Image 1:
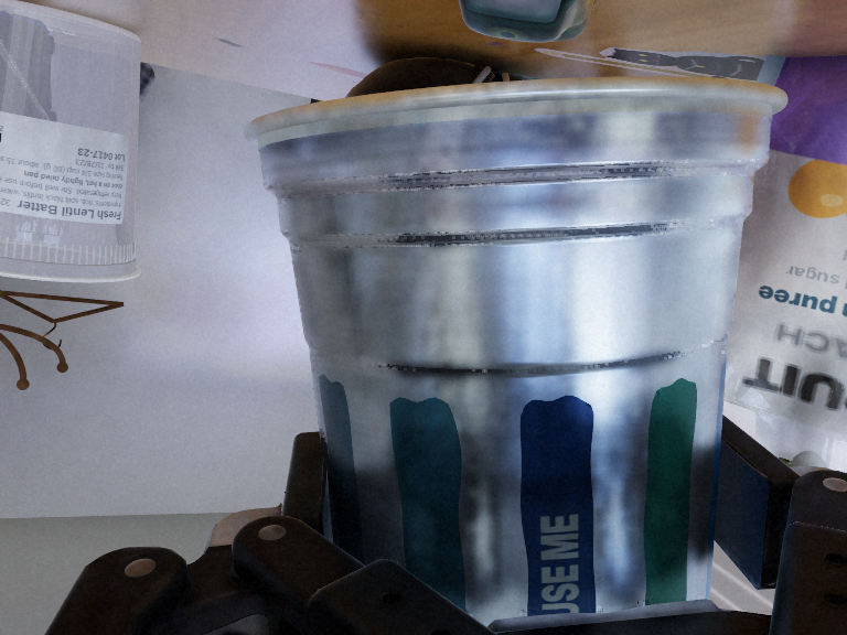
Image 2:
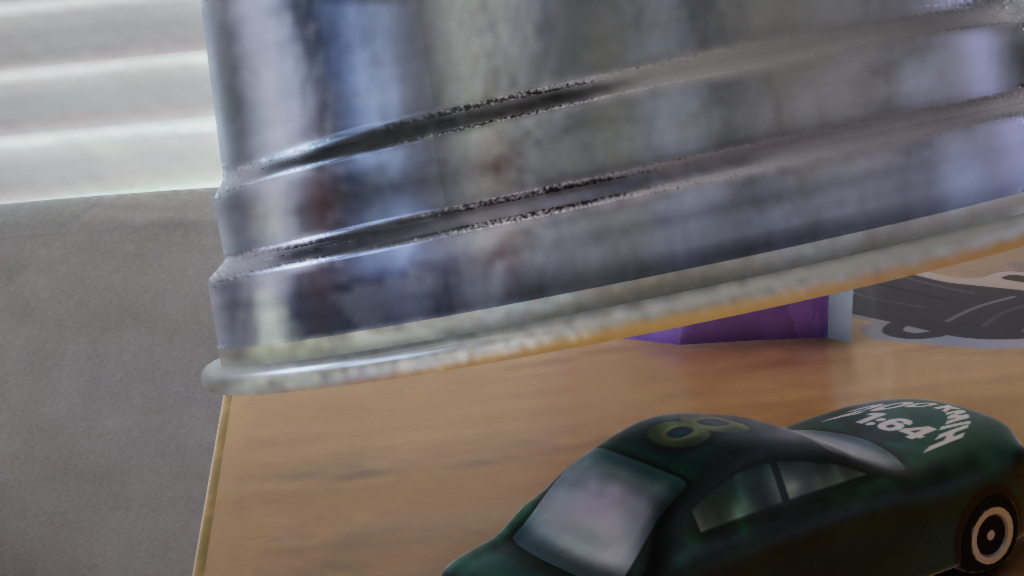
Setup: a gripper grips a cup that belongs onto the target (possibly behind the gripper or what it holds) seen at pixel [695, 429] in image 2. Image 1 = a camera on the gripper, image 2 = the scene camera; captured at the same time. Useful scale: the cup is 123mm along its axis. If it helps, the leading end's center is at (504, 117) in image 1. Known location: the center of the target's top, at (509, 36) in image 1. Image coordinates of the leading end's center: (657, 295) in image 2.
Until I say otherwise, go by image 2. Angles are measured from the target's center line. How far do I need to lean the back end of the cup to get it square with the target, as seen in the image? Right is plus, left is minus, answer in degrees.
7°

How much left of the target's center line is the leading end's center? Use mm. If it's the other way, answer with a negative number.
3

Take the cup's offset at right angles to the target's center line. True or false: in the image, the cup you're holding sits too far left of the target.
True

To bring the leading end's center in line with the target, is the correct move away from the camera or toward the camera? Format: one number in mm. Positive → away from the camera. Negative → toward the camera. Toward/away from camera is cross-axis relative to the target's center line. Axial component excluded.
-1

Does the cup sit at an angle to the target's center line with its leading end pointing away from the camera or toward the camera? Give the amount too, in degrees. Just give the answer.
Toward, 11°

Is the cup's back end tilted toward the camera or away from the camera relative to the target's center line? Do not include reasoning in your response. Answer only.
Away
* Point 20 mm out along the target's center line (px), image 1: (488, 143)
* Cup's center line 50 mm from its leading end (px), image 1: (512, 376)
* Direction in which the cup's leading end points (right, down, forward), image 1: [-0.05, -0.99, -0.15]
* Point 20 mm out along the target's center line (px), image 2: (682, 247)
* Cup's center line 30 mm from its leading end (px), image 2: (600, 13)
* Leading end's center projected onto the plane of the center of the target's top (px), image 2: (667, 428)
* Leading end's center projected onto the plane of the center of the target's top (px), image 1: (520, 35)
